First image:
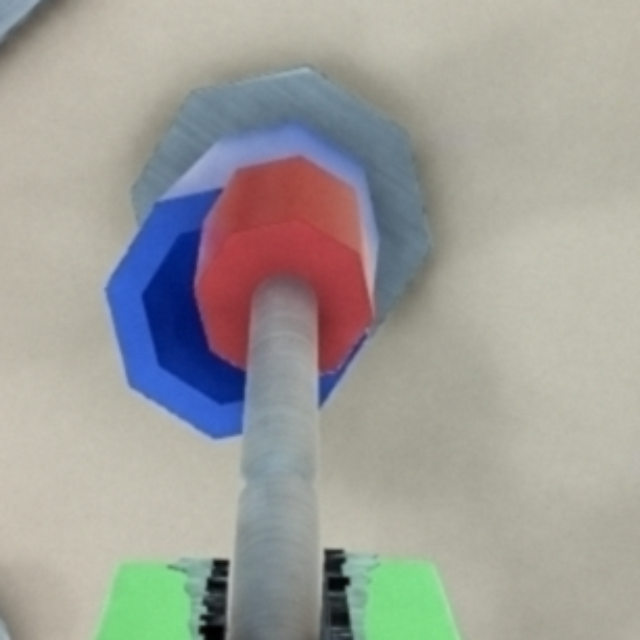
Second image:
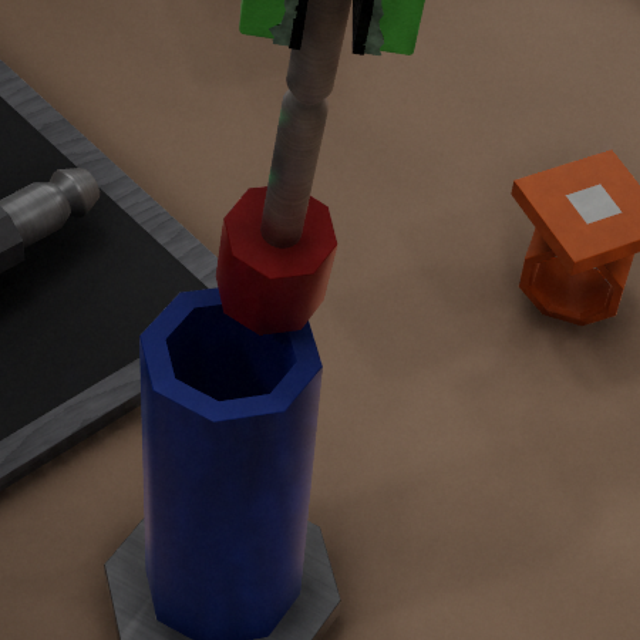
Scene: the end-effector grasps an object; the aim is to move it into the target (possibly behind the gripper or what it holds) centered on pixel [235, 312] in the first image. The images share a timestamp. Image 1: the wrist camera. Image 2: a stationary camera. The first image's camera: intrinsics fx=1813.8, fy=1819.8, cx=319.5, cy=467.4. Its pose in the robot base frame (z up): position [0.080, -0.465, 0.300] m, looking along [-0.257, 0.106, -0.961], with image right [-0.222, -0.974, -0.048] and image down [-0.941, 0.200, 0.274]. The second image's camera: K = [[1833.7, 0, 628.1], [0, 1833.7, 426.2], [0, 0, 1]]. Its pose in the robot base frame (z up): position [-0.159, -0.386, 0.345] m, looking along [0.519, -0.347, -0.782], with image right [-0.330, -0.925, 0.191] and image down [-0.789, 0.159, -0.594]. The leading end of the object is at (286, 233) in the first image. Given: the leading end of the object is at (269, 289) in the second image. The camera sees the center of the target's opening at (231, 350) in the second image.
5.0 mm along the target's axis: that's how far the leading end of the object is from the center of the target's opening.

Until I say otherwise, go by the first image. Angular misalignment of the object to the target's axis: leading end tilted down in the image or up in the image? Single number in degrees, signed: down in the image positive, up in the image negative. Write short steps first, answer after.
Leading end at (286, 233)
50 mm back along its center line: (280, 428)
If it were straight, that would be at (249, 317)
The difference has a component of 113.4 px down in the image
At about 10.75 px/mm, that's 113.4 / 10.75 = 10.5 mm
Its back end leans asin(10.5 / 50) = 12° that way, so its leading end points up in the image
Answer: -12
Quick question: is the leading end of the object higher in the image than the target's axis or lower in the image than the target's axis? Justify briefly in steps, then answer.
Leading end at (286, 233), target at (235, 312)
Gap along the axis ≈ 5.0 mm
Pushed straight in, it lands at (289, 227)
Its miss has a component of 86.0 px up in the image
Scale that way ≈ 8.29 px/mm
Offset = 86.0 / 8.29 = 10.4 mm
Answer: Higher
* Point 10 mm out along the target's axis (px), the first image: (227, 329)
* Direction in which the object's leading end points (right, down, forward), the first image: [-0.01, -0.47, 0.88]
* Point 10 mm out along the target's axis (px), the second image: (232, 314)
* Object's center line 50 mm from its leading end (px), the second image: (299, 136)
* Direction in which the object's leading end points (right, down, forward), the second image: [-0.26, 0.41, 0.87]
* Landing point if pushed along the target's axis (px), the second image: (268, 307)
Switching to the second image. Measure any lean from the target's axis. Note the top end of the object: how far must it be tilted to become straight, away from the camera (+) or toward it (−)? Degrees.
12°
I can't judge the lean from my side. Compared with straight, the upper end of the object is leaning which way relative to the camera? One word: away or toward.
toward
